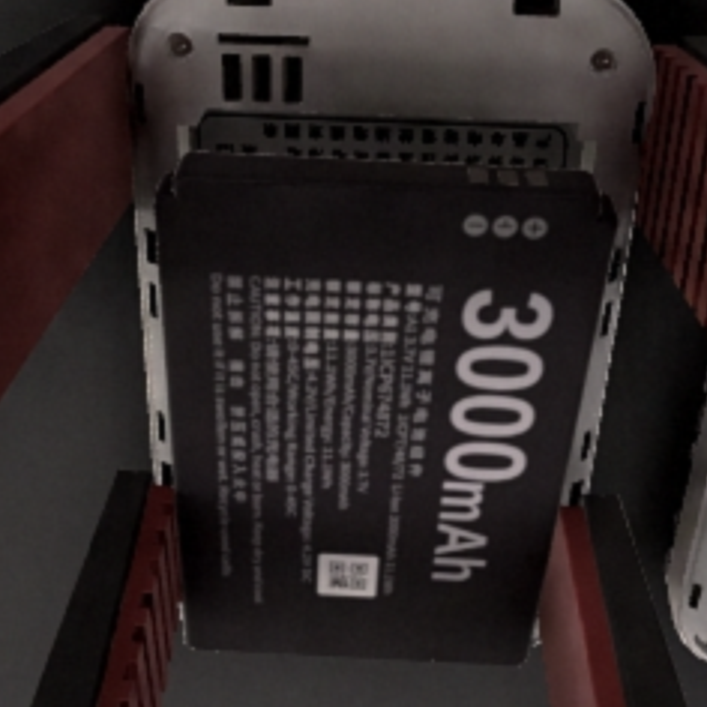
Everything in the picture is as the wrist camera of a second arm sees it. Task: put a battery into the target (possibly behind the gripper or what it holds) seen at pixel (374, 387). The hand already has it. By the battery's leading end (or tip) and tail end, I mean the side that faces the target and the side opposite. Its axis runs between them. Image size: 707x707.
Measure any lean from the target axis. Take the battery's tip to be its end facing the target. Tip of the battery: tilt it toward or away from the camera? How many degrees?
Away, 5.2°
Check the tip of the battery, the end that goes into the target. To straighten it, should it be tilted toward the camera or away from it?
Away from it
